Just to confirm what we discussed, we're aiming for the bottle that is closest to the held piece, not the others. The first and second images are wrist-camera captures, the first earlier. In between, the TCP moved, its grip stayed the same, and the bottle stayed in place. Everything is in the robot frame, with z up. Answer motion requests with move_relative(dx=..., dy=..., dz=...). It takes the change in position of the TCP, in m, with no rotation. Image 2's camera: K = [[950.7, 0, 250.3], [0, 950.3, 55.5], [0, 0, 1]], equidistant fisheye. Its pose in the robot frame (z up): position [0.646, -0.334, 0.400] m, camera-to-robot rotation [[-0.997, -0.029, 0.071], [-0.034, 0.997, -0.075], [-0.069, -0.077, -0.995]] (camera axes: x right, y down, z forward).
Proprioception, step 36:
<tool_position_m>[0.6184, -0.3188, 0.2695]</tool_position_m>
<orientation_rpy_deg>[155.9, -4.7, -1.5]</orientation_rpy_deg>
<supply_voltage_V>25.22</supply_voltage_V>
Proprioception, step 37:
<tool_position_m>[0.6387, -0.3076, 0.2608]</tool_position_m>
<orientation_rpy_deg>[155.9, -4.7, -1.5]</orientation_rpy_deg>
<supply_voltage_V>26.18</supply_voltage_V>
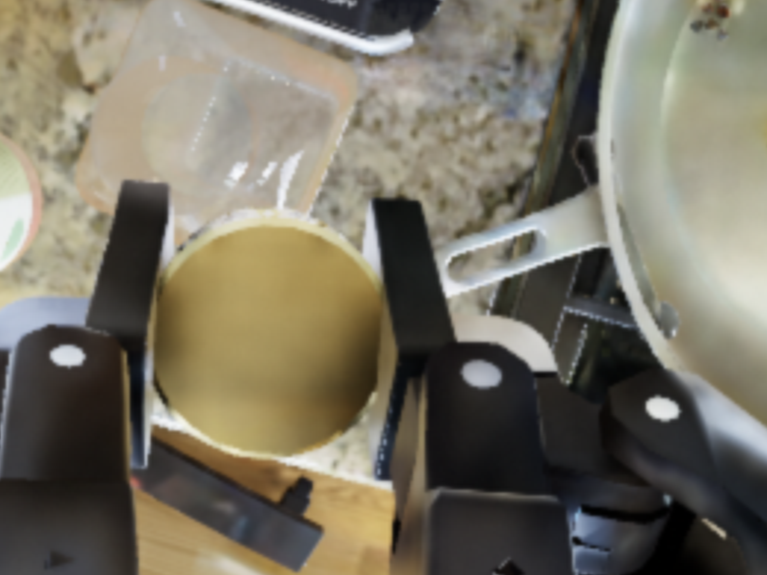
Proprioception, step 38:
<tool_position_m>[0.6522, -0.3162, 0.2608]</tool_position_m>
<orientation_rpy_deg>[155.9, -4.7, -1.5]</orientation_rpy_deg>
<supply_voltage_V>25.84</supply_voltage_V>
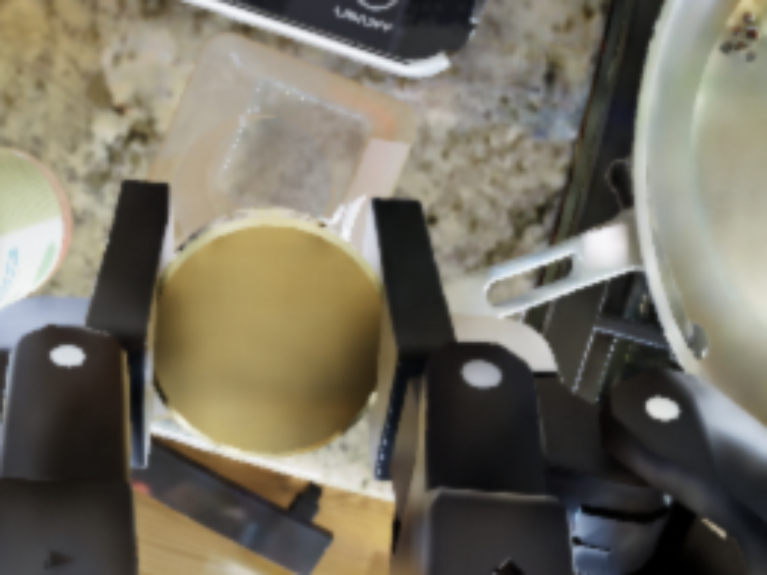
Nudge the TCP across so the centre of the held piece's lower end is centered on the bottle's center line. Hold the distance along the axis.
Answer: move_relative(dx=0.0029, dy=-0.0160, dz=0.0000)
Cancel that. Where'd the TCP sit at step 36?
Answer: [0.6184, -0.3188, 0.2695]
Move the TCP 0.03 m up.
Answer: move_relative(dx=0.0000, dy=0.0000, dz=0.0300)
